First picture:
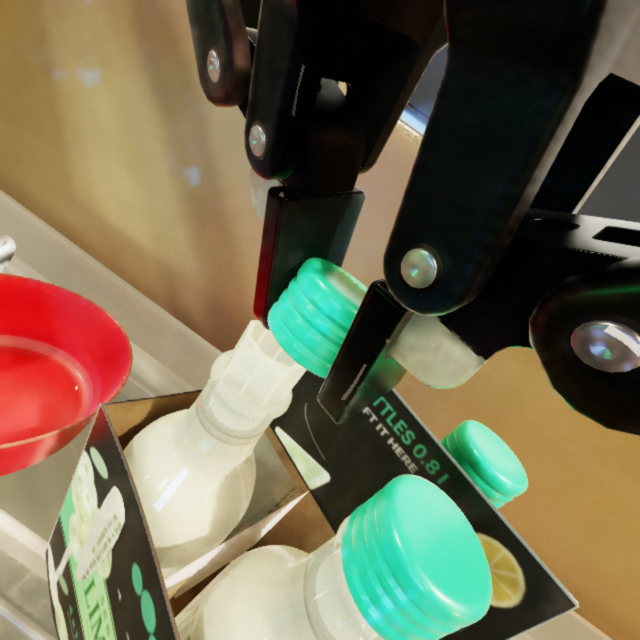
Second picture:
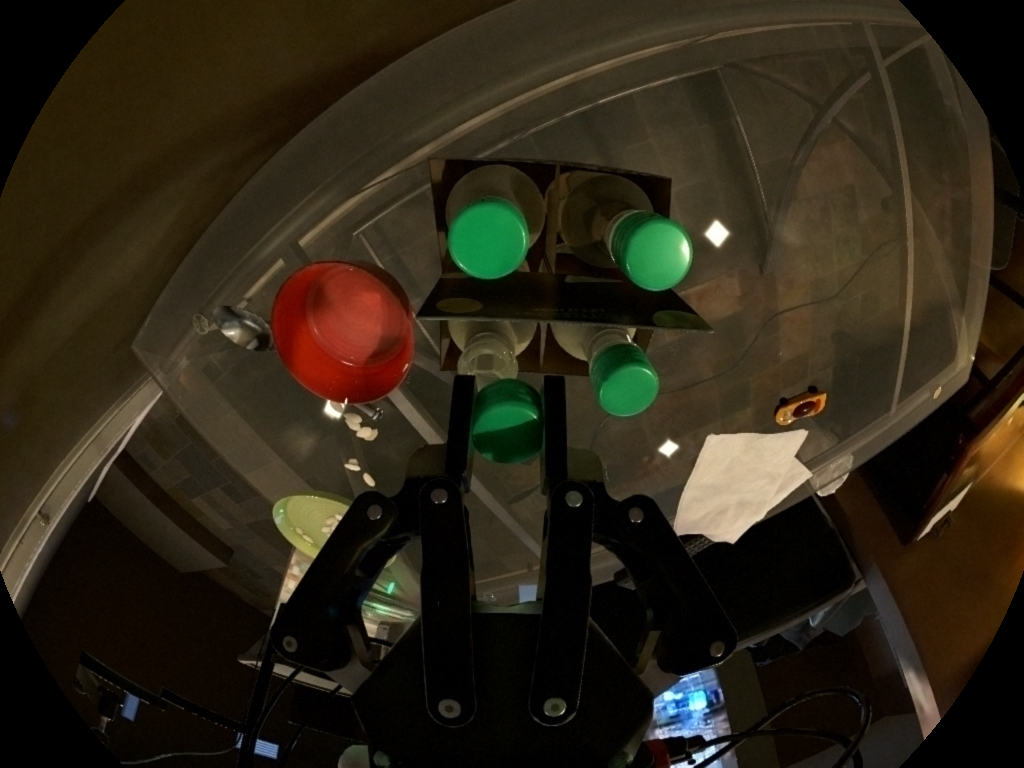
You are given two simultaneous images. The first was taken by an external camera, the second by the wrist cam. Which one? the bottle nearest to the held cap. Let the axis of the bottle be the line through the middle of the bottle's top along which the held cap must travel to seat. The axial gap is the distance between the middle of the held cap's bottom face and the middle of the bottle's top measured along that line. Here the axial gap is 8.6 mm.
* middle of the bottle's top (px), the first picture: (280, 343)
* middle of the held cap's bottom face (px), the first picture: (310, 343)
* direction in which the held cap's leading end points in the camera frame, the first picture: [-0.58, 0.74, 0.34]
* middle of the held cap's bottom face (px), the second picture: (508, 408)
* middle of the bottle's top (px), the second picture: (485, 391)
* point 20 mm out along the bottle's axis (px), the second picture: (482, 424)
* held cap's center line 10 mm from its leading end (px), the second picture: (508, 423)
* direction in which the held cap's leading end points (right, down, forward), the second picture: [-0.01, -0.47, 0.88]
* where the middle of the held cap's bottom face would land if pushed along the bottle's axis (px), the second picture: (508, 394)
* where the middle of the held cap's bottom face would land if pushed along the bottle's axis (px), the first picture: (293, 367)
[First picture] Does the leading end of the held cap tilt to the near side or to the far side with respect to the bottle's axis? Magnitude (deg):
5° to the near side
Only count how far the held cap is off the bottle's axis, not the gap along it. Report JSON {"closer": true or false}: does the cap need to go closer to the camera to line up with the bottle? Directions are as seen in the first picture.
{"closer": false}
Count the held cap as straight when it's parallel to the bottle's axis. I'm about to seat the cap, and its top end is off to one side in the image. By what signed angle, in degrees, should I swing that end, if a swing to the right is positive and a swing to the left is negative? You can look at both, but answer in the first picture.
-3°
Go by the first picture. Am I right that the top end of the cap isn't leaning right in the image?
No
